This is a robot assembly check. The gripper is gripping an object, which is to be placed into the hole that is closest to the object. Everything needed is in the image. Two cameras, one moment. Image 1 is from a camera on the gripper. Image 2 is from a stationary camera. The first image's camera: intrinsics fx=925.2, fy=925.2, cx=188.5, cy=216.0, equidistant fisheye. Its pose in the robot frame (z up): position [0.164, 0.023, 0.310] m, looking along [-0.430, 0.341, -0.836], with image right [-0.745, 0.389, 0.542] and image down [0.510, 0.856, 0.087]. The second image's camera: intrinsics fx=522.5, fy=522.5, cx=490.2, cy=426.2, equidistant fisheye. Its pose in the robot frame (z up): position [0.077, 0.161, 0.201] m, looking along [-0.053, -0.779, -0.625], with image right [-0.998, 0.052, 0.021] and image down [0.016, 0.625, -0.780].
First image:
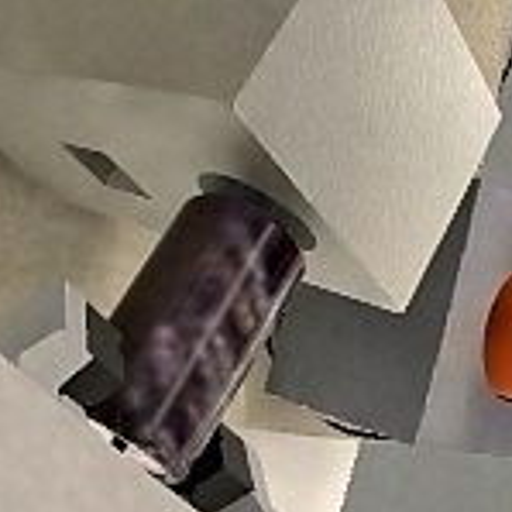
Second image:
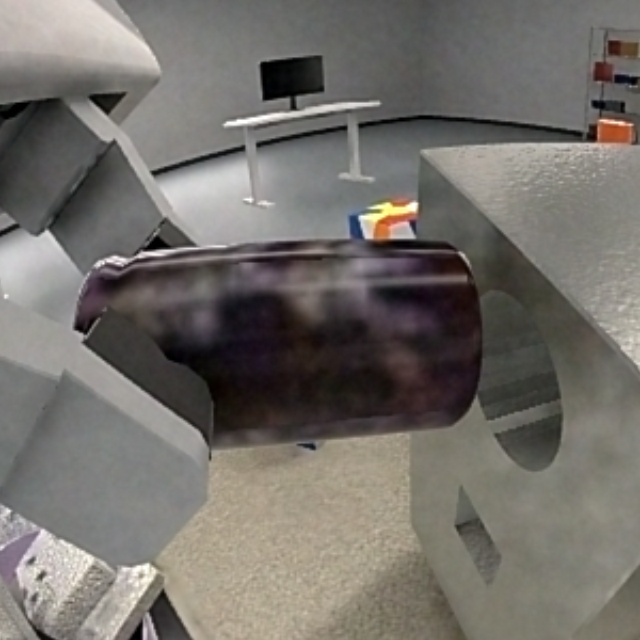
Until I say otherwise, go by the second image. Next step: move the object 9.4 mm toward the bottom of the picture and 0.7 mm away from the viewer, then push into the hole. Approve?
Not yet. Swing the object's back end 10.7 degrees toward the bottom of the picture, pivoting on its leading end. Then make that move, and push it straight in.
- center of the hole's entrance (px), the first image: [256, 212]
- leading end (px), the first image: [246, 234]
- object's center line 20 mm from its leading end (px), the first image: [196, 315]
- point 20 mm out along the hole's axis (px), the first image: [207, 293]
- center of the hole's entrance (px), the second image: [509, 382]
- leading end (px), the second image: [450, 333]
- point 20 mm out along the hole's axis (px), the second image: [386, 418]
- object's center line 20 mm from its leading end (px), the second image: [313, 340]
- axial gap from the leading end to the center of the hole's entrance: 7.6 mm
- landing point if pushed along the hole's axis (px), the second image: [496, 323]
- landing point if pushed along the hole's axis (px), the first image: [265, 202]
